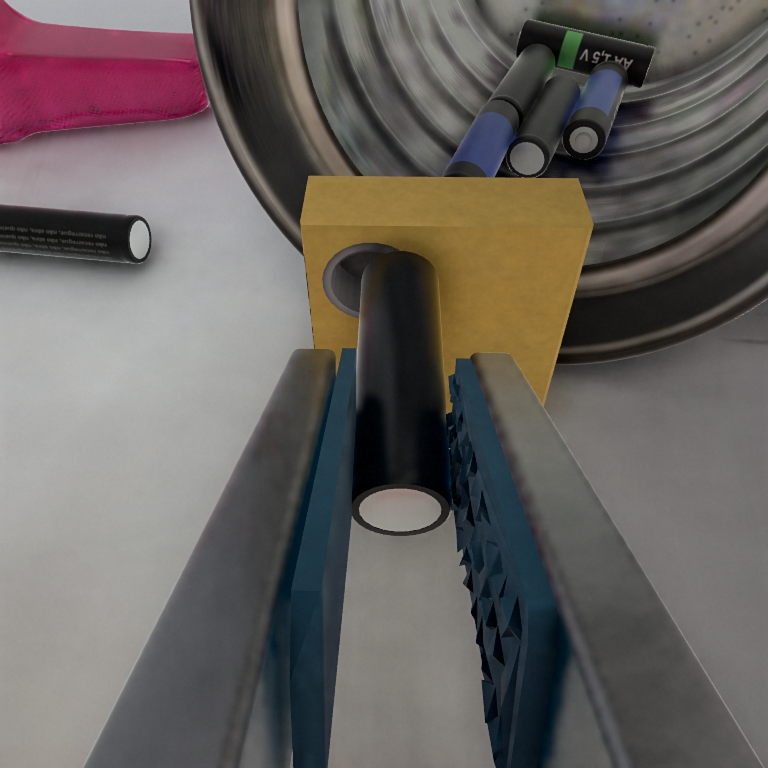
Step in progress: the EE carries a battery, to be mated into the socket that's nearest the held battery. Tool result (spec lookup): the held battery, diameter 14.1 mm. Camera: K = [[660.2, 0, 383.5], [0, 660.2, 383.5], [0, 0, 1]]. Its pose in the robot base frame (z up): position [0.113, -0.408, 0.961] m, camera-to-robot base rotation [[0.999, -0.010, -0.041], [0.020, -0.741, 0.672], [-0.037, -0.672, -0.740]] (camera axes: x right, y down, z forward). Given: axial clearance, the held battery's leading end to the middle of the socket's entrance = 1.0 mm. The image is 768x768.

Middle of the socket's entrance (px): [371, 283]
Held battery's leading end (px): [399, 275]
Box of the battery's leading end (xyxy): [364, 245, 436, 303]
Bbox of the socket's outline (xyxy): [330, 249, 412, 314]
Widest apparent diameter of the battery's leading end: 73 px
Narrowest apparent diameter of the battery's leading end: 57 px
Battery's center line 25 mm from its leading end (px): [400, 373]
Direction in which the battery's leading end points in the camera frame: [0.02, -0.74, 0.67]
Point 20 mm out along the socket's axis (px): [367, 358]
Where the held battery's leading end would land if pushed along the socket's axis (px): [400, 272]
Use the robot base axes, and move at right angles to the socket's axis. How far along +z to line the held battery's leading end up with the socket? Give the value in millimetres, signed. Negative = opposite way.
-2.6
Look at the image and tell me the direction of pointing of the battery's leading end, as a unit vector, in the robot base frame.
[0.00, 1.00, 0.00]
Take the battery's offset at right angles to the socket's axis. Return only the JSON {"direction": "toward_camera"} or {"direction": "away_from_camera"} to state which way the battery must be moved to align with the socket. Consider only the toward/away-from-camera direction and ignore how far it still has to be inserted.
{"direction": "away_from_camera"}
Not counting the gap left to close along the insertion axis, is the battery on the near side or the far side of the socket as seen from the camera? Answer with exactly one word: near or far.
near
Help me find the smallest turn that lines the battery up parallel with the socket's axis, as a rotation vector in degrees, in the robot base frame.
[0, 0, 0]
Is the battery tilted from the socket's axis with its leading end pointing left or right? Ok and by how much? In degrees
0 degrees
